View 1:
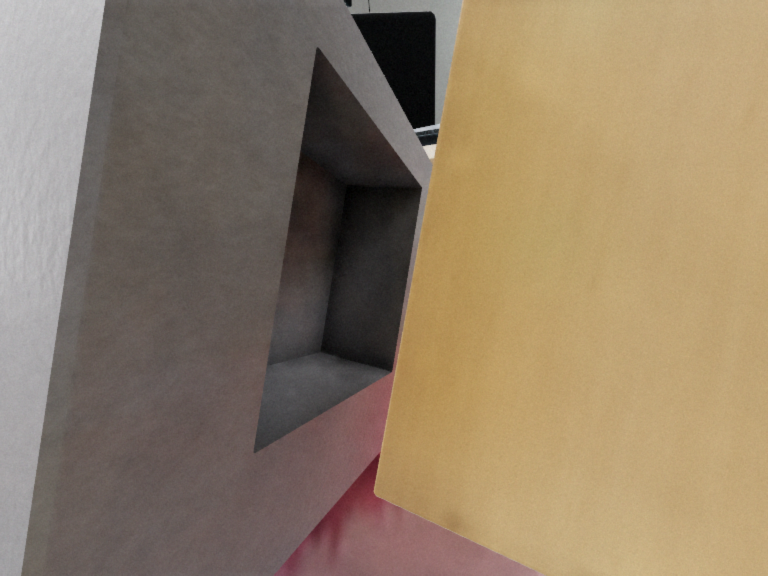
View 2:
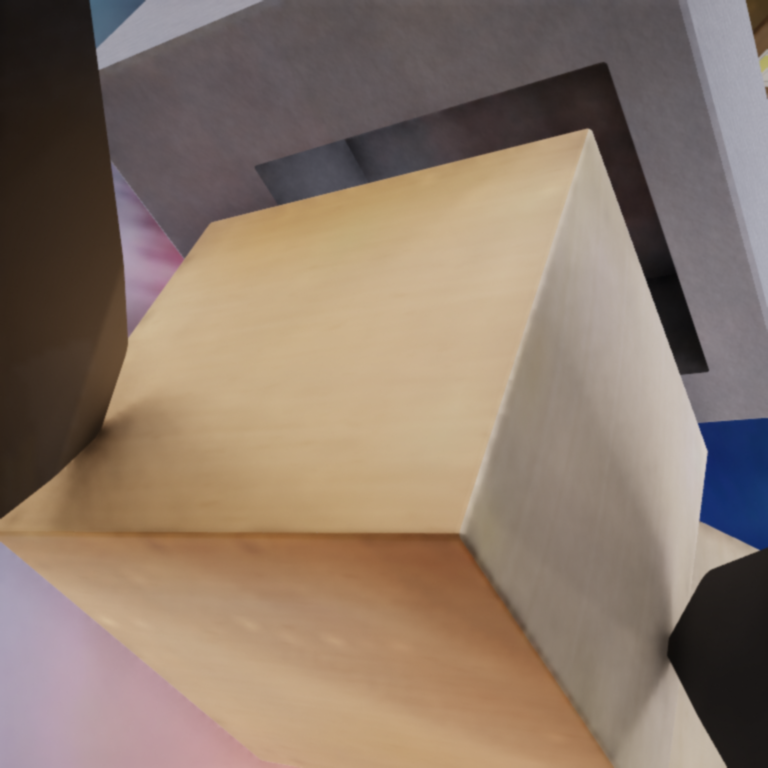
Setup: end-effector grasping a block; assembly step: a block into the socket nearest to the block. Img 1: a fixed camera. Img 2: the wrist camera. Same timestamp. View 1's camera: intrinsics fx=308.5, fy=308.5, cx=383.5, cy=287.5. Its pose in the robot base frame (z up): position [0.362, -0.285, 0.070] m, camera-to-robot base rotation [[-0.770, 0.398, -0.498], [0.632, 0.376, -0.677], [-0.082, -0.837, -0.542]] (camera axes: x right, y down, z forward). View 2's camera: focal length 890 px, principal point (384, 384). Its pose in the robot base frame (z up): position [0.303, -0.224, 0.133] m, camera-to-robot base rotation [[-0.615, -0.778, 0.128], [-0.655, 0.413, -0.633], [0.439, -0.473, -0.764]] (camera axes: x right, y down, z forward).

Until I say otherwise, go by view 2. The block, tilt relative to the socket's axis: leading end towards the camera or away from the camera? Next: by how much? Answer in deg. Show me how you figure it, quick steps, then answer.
If it were straight, the block would be seen about 47° from end-on
It's seen about 48° from end-on
Its rear end leans 48 - 47 = 1° away from the camera, so its leading end points towards the camera
Final answer: towards, 1°
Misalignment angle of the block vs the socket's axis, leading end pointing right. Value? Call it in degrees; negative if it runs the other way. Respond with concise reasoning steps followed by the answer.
Leading end at (460, 337)
50 mm back along its center line: (347, 633)
If it were straight, that would be at (354, 633)
The difference has a component of 6.6 px left
At about 8.59 px/mm, that's 6.6 / 8.59 = 0.8 mm
Its rear end leans asin(0.8 / 50) = 1° that way, so its leading end points right
Final answer: 1
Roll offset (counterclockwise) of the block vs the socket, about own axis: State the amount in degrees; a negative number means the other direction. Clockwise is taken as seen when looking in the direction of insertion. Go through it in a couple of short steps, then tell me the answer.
Across its leading end, its midline runs from (305, 357) to (658, 311)
Matched to the socket, that would run from (305, 357) to (658, 311)
So it's rolled about 0°
Final answer: 0
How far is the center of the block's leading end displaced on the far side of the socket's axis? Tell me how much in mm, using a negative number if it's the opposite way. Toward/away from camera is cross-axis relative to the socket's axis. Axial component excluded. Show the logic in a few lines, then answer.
View 2: leading end at (460, 337), socket at (483, 269)
View 1: leading end at (456, 268), socket at (369, 271)
Let g be the gap along the axis, d the offset away from view 2's camera, and s the offset to the right in view 2
s ≈ 0.2 mm
In view 2 it looks 10.6 mm out along the axis: 0.68 g + 0.74 d = 10.6
In view 1 it looks 17.3 mm out along the axis: 0.9 g + 0.33 d + 0.27 s = 17.3
Solving: g = 21.0 mm, d = -5.0 mm
Final answer: -5.0
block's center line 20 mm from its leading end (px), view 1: (570, 285)
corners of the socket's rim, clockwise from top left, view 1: (316, 45), (422, 187), (392, 372), (252, 454)
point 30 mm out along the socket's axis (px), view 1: (503, 291)
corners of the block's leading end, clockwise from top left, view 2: (209, 221), (591, 125), (708, 451), (381, 465)
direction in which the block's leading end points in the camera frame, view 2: [0.32, -0.72, 0.61]
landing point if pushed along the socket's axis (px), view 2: (491, 250)
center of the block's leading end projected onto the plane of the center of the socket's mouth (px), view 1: (364, 256)
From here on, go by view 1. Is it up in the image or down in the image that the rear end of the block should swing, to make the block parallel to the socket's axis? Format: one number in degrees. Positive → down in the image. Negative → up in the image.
-1
